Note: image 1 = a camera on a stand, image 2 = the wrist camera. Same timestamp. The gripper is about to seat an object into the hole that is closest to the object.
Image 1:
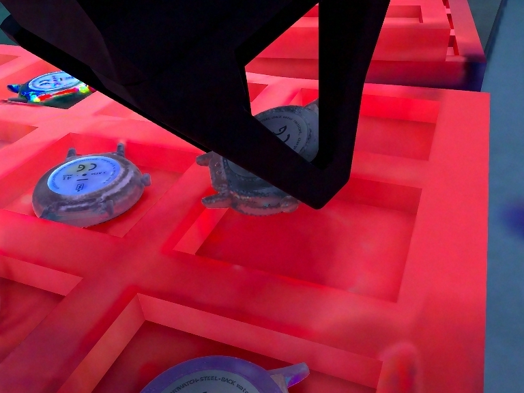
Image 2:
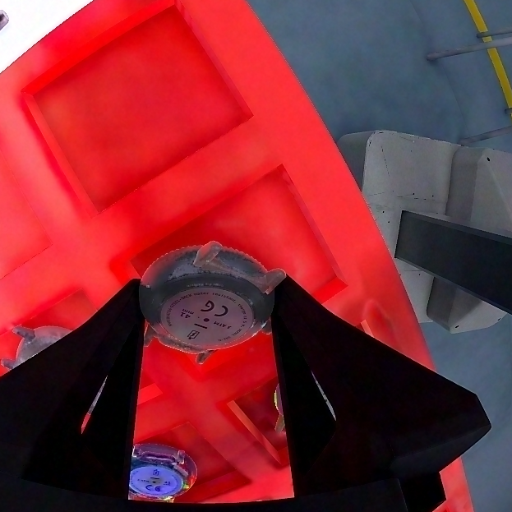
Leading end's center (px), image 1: (279, 165)

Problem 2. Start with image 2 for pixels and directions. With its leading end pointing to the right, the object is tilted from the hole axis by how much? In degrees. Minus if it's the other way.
9
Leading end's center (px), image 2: (206, 293)
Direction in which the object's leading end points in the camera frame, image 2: [-0.02, -0.46, 0.89]
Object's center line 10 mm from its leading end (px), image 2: (206, 316)
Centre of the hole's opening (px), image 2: (240, 278)

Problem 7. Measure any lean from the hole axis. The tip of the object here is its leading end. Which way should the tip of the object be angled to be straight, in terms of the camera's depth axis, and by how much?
Away from the camera, 23°

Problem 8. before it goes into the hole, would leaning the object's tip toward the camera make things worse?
yes
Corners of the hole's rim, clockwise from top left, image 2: (118, 264), (282, 162), (349, 284), (201, 374)
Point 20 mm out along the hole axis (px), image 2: (249, 299)

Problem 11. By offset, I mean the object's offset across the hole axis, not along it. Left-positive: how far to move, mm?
-12.3 mm

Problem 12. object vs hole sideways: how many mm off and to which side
12.3 mm, left
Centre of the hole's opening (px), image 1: (305, 217)
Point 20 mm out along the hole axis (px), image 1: (304, 166)
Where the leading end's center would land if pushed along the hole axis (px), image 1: (280, 200)

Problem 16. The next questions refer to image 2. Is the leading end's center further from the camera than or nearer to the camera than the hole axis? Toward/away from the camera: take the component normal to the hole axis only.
Nearer

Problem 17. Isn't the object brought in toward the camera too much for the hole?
Yes
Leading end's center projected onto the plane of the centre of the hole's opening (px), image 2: (204, 278)

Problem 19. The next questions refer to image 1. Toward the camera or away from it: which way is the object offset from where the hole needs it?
Away

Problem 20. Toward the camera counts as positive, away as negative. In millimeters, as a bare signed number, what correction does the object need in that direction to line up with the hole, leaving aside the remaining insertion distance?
10.0
